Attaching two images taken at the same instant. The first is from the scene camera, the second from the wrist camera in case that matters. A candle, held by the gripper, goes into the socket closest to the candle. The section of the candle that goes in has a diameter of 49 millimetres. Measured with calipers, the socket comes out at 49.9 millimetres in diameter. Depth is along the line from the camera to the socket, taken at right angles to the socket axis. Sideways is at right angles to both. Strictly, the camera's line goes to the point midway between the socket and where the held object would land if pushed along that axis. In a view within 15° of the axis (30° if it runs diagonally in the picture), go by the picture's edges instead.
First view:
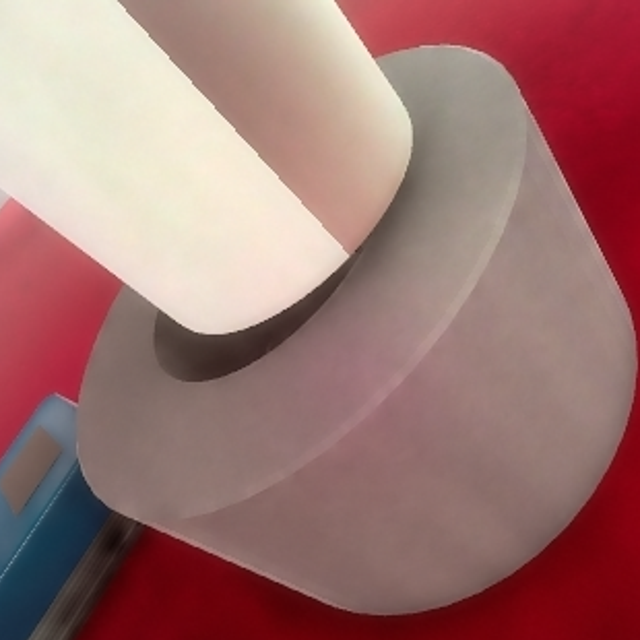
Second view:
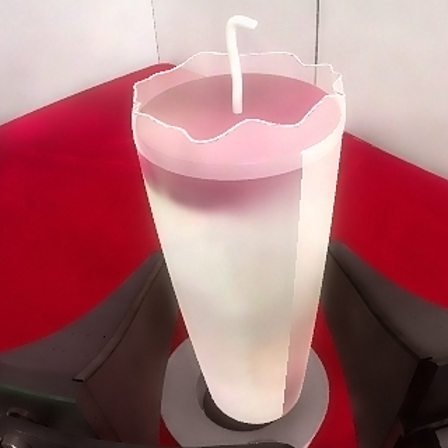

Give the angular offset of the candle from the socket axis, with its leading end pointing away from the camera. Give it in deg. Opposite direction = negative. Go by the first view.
-1
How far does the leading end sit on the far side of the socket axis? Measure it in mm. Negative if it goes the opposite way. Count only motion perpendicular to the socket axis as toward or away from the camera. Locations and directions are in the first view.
-0.4
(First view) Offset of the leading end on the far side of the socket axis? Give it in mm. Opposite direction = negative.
-0.4
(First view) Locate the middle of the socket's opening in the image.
(258, 250)
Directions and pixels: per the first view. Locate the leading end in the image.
(287, 215)
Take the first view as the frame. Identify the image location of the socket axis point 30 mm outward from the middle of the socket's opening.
(103, 105)
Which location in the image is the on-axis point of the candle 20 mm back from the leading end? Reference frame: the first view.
(194, 117)
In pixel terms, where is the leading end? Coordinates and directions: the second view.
(255, 382)
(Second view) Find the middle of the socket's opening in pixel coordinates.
(242, 388)
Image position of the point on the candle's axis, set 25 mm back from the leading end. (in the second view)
(254, 364)
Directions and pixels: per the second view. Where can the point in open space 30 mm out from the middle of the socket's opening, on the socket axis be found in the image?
(239, 368)
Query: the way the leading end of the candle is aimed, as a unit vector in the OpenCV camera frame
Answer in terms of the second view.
[0.03, 0.87, 0.50]
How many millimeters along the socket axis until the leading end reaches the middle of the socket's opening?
0.8 mm
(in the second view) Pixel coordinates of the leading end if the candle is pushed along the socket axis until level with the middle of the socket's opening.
(255, 383)
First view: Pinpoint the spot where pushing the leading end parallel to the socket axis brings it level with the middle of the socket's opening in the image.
(290, 218)
